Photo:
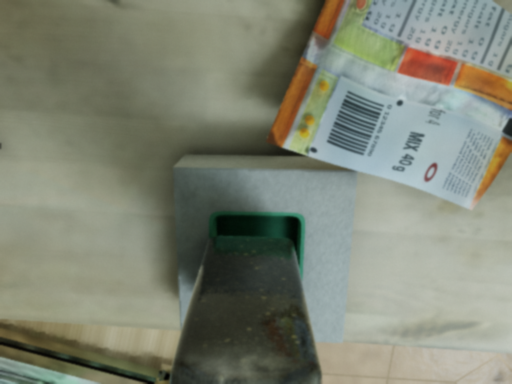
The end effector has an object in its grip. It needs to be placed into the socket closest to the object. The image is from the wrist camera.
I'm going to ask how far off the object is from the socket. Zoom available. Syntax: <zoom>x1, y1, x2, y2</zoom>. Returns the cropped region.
<zoom>100, 104, 380, 384</zoom>
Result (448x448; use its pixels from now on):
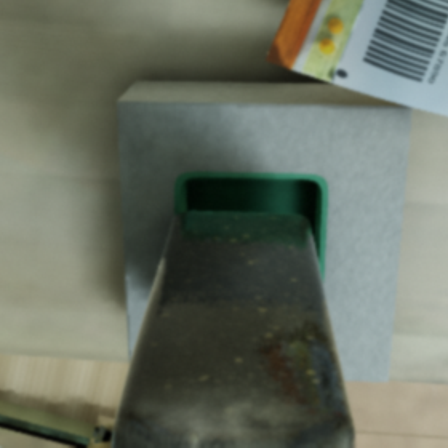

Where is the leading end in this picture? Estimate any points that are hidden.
(240, 270)

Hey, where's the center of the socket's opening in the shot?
(250, 241)

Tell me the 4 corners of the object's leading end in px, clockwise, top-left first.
(173, 208), (310, 212), (303, 328), (173, 324)

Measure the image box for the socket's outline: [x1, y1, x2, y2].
[179, 176, 323, 302]

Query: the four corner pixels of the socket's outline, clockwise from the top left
(179, 176), (323, 179), (317, 302), (181, 299)

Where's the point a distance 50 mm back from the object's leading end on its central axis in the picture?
(237, 345)

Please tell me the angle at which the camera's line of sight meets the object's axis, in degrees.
28°

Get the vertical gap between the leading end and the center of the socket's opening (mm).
1 mm

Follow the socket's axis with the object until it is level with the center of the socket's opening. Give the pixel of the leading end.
(240, 269)

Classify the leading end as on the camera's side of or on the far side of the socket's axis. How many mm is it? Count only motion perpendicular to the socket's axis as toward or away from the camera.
far side, 12 mm

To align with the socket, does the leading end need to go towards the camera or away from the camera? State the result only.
towards

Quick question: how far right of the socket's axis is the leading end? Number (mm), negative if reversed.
-3

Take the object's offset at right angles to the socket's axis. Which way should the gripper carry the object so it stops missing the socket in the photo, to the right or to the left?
It should carry it to the right.

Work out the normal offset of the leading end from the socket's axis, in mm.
13 mm
